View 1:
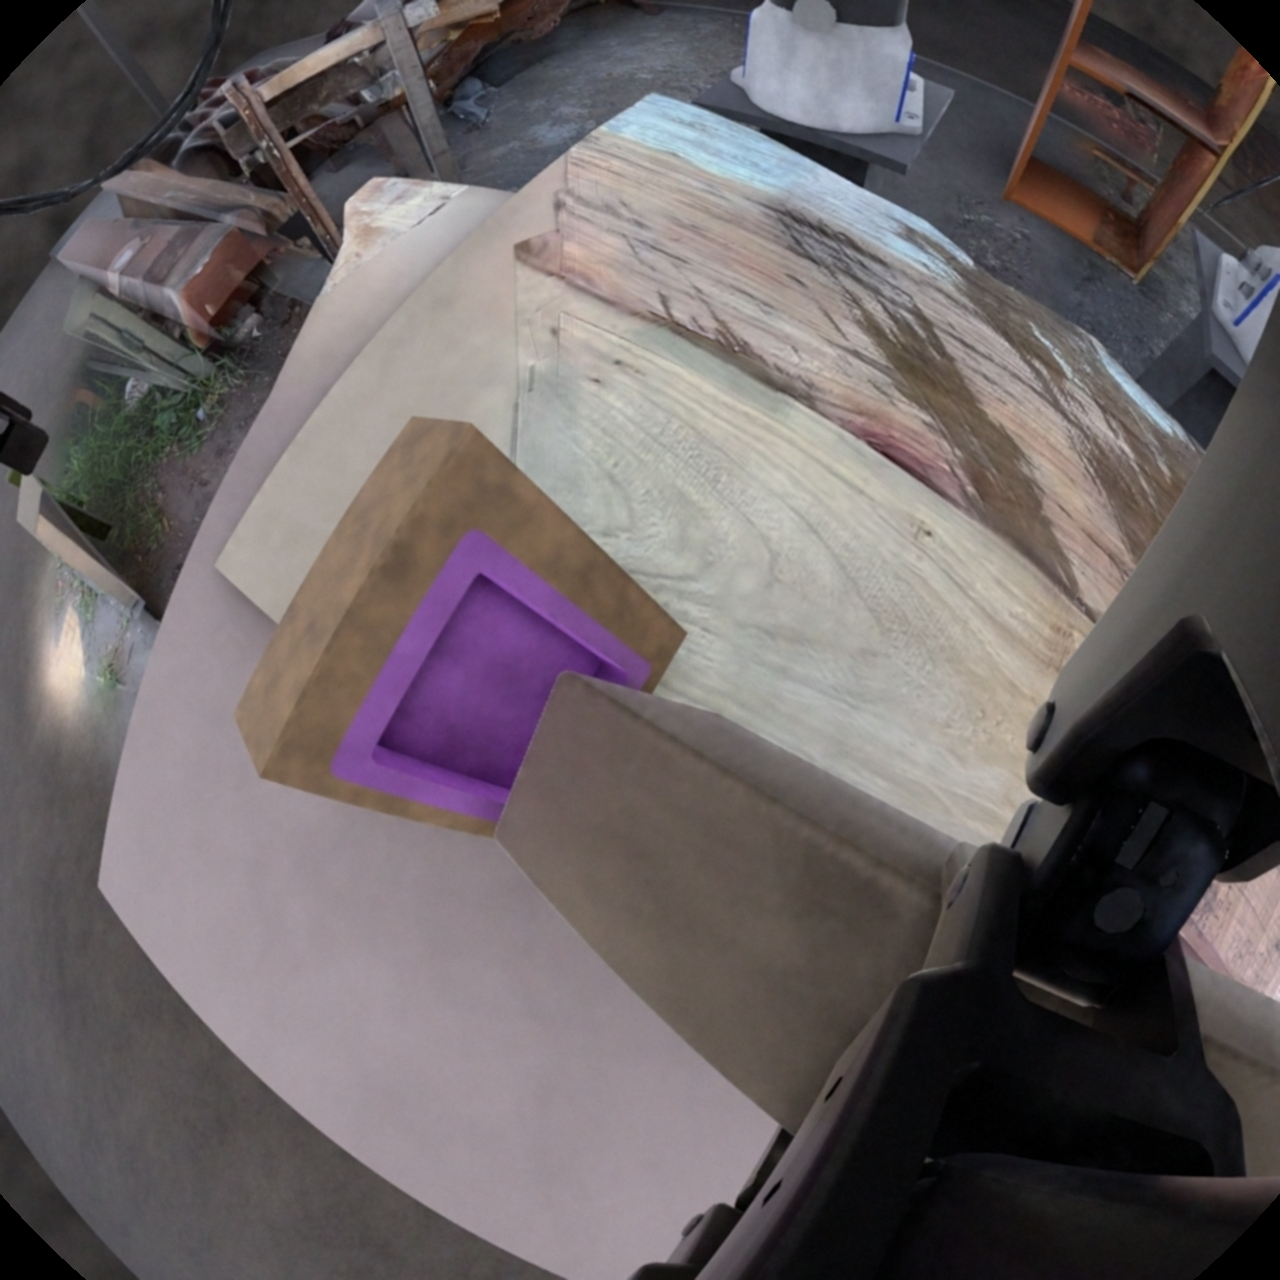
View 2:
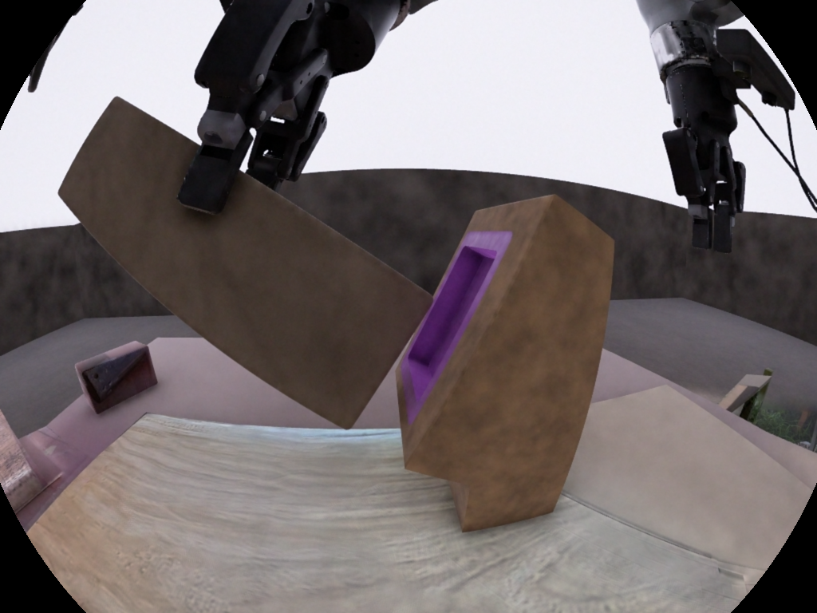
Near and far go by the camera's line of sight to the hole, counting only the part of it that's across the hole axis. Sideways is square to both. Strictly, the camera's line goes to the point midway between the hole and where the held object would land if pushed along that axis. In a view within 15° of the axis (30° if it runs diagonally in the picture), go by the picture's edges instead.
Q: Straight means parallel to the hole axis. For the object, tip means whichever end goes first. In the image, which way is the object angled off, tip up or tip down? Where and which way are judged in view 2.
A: Tip down
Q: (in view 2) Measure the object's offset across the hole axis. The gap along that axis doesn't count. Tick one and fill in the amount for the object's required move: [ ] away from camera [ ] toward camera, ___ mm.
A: Toward camera, 9 mm
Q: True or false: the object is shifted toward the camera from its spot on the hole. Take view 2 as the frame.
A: False
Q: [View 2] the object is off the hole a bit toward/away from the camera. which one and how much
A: away, 9 mm
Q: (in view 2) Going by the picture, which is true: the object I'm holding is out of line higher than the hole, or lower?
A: lower
